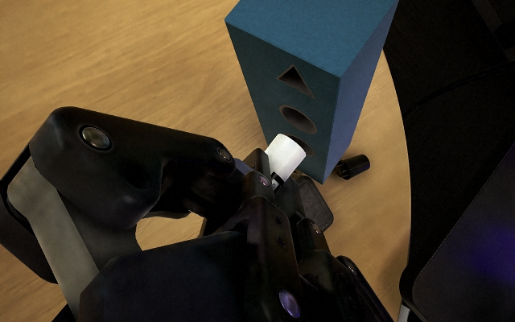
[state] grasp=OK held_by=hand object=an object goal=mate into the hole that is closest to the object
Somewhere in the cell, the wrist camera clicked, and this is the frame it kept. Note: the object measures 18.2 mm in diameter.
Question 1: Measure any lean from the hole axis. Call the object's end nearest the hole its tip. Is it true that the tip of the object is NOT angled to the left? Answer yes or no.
yes
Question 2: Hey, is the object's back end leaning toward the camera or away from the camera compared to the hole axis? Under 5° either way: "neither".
neither
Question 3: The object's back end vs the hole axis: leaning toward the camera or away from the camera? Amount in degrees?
2° away
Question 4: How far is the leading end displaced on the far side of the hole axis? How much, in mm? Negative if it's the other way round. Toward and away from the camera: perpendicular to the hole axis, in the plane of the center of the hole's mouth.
4.2
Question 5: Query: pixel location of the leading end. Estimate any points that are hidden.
x=292, y=144
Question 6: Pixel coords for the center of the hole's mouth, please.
x=297, y=120
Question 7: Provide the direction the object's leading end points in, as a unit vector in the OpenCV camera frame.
[0.62, -0.77, 0.13]
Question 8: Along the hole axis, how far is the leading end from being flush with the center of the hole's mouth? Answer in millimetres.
11.2 mm
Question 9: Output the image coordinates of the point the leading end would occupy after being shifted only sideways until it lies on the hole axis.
x=285, y=137
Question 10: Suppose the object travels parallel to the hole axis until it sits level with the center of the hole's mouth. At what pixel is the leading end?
x=304, y=127
